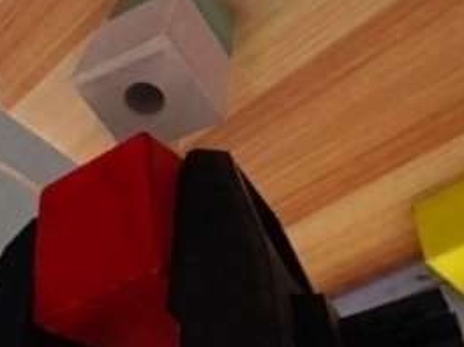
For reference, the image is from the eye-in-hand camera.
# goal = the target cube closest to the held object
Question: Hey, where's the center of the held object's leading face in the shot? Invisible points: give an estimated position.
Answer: [137, 189]

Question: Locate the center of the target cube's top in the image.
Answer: [146, 102]

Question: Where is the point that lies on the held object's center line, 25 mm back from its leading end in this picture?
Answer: [146, 303]

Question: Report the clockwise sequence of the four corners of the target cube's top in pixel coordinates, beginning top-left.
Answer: [65, 81], [165, 34], [227, 123], [129, 160]

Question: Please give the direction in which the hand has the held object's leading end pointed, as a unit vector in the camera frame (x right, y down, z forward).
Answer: [-0.09, -0.69, 0.72]

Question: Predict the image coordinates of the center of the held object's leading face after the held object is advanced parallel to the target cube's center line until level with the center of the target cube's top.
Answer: [159, 106]

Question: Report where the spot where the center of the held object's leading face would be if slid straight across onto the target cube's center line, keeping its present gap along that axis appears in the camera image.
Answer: [122, 184]

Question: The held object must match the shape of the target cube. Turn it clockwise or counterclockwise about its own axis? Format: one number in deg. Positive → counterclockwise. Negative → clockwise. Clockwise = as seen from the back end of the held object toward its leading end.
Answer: -4.5

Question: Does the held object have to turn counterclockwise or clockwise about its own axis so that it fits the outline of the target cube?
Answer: Clockwise

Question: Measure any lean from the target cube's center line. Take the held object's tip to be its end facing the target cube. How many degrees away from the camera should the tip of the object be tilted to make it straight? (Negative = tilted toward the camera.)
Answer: 6.6°

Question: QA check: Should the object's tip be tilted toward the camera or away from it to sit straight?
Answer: The tip should be tilted 6.6° away from the camera.

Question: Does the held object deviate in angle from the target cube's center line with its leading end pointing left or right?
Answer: Left

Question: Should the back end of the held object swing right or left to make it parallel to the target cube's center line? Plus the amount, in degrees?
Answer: Left, 16.0°
